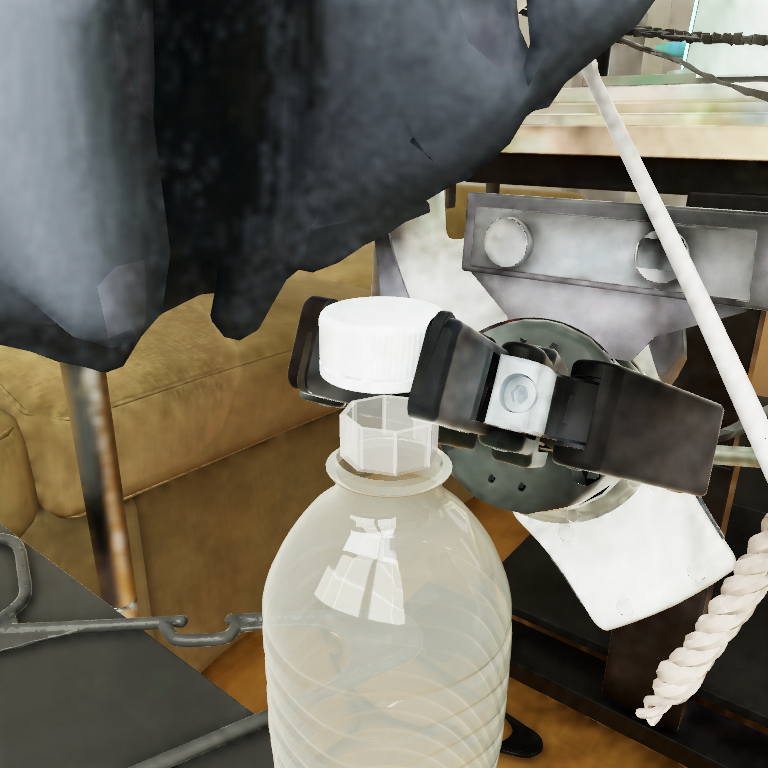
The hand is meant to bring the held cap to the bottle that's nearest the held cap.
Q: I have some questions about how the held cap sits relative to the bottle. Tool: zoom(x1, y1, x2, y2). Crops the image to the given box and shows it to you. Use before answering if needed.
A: zoom(300, 290, 500, 490)
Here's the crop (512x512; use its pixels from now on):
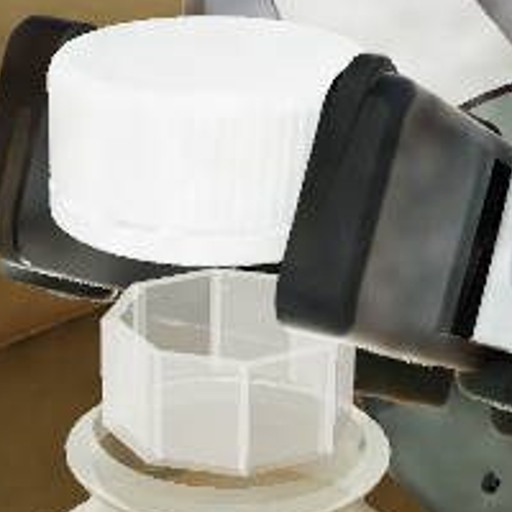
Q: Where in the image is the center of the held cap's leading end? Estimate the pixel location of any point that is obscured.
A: (213, 206)
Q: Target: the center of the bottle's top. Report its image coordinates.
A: (230, 314)
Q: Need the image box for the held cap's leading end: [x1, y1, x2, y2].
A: [51, 155, 375, 267]
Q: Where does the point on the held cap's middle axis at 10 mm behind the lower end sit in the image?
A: (214, 98)
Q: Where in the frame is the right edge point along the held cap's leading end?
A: (376, 208)
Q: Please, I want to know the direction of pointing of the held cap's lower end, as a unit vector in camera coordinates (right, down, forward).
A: [-0.01, 0.93, 0.36]
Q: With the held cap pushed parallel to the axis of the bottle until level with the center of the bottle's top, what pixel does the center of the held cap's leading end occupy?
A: (212, 319)
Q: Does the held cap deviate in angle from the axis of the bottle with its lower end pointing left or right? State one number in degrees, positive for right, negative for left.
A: 0
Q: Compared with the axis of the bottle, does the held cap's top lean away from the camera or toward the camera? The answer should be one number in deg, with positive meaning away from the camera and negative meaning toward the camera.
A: -1
